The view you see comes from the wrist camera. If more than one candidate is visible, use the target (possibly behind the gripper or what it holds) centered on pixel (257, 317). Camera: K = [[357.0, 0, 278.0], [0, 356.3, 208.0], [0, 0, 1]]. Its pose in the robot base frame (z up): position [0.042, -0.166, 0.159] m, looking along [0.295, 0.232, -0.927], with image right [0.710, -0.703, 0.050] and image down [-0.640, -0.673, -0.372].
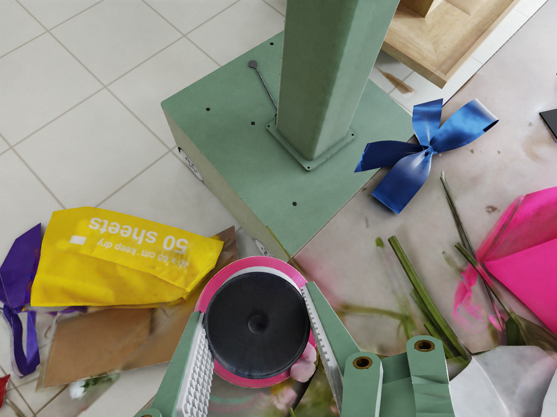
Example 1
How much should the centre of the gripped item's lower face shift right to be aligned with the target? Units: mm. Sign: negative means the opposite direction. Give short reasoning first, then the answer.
Leading end at x=259, y=313, target at x=257, y=317
Gap along the axis ≈ 31.4 mm
Pushed straight on, it lands at x=259, y=318
Its miss has a component of 1.5 px right
Scale that way ≈ 1.6 px/mm
Offset = 1.5 / 1.6 = 0.9 mm
Answer: -0.9
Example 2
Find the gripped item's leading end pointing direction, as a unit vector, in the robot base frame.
[0.25, 0.21, -0.95]
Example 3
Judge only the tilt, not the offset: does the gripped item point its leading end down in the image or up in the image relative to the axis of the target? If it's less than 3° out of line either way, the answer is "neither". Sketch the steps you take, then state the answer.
Leading end at x=259, y=313
20 mm back along its center line: x=257, y=323
If it were straight, that would be at x=258, y=309
The difference has a component of 13.9 px down in the image
At about 2.12 px/mm, that's 13.9 / 2.12 = 6.6 mm
Its upper end leans asin(6.6 / 20) = 19° that way, so its leading end points up in the image
Answer: Up
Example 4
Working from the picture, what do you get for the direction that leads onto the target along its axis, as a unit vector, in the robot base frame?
[0.00, 0.00, -1.00]
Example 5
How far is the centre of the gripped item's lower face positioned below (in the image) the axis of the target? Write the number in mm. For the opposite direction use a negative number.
+0.4
